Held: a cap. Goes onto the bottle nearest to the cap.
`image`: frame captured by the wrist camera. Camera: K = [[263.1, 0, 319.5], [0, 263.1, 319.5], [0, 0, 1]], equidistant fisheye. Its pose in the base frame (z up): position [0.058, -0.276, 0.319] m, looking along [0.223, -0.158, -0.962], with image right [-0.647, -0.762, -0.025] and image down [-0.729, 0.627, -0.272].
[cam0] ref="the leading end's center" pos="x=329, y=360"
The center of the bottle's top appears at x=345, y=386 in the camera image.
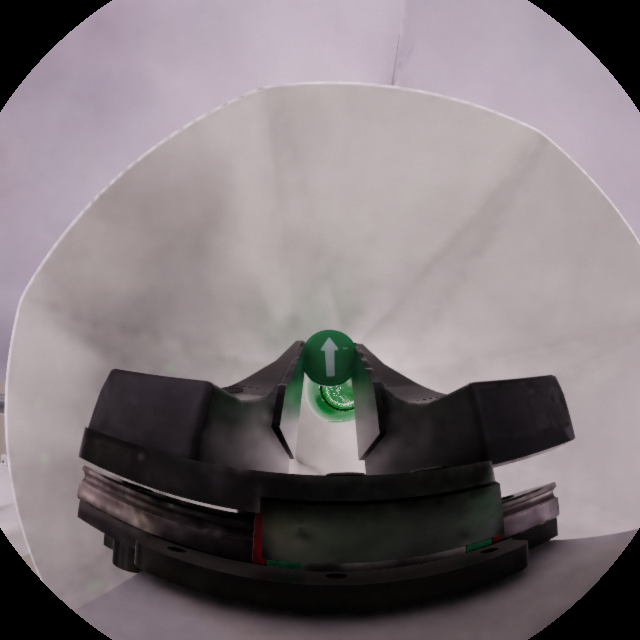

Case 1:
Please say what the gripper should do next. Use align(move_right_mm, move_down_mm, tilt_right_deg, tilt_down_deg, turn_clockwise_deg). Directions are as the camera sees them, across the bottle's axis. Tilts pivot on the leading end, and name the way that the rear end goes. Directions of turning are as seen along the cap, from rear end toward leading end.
align(9.7, 14.5, -1, -1, 0)
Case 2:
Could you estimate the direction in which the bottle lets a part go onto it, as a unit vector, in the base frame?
[0.00, 0.00, -1.00]
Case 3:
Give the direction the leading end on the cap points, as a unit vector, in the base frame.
[0.02, 0.00, -1.00]
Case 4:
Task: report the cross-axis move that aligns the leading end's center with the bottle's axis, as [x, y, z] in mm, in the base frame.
[-17.3, 2.0, 0.0]
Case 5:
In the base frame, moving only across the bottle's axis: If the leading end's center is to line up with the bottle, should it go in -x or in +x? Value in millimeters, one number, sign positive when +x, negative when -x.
-17.3
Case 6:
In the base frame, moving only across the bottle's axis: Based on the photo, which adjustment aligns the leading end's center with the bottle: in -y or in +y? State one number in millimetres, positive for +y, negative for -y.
2.0
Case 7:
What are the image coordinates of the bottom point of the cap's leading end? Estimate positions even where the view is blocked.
x=329, y=387
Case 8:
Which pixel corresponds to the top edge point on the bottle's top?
x=345, y=365
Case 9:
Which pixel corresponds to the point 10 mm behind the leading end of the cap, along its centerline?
x=329, y=357
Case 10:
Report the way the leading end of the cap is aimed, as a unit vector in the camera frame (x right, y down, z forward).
[0.01, 0.26, 0.97]
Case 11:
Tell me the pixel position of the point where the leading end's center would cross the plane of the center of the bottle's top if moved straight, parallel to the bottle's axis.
x=329, y=362
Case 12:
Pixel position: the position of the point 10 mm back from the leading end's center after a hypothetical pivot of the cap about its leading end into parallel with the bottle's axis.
x=329, y=357
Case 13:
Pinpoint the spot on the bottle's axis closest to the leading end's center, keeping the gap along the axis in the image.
x=347, y=386
